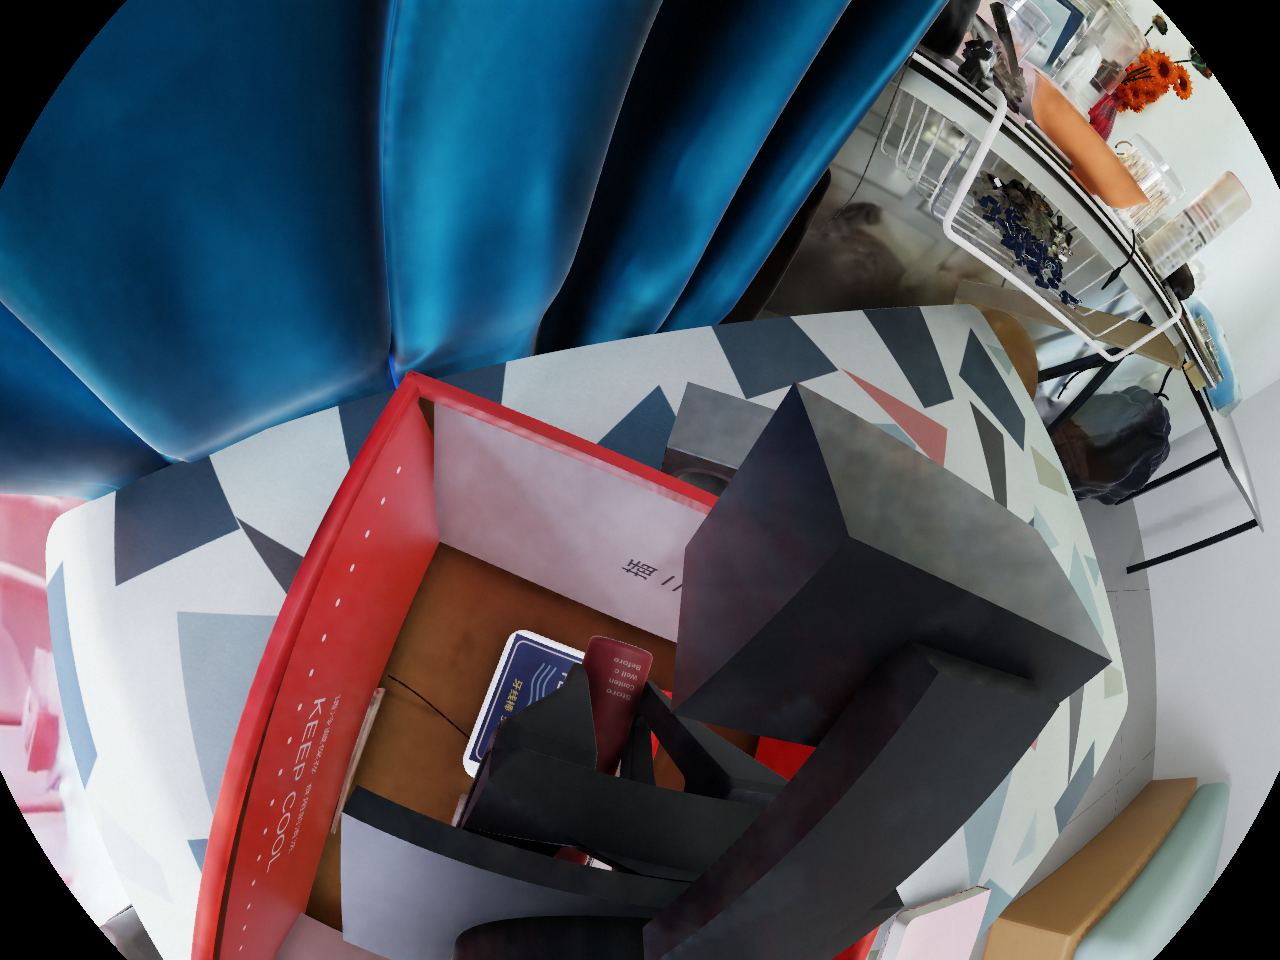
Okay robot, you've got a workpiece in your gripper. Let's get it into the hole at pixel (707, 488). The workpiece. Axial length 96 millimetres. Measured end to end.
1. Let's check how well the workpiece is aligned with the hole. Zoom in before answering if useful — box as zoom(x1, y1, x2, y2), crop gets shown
zoom(460, 310, 950, 800)
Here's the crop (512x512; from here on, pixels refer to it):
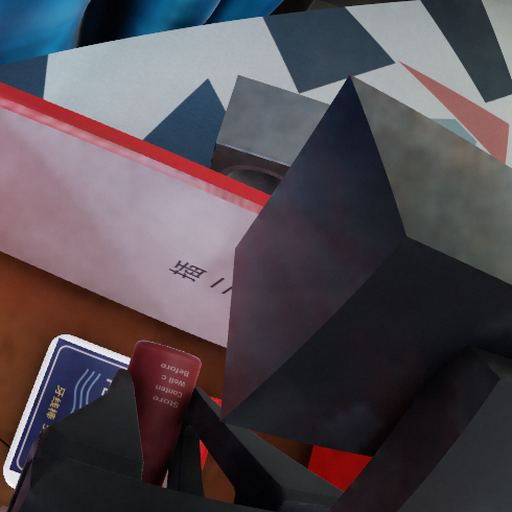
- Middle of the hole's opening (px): x=258, y=186
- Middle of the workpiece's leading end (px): x=170, y=349
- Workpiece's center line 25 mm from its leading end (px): x=146, y=420
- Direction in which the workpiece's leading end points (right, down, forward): [0.30, -0.86, 0.41]
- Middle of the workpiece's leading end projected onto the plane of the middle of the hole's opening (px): x=232, y=154
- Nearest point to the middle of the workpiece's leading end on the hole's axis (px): x=206, y=366

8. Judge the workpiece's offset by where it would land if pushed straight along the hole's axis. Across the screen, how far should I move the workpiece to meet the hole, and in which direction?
13.6 mm to the right

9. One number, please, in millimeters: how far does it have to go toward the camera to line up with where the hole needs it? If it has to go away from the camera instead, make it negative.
-19.6 mm

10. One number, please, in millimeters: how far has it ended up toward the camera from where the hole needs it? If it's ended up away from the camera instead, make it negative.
+19.6 mm

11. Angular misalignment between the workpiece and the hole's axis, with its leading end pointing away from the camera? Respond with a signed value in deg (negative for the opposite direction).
-0.6
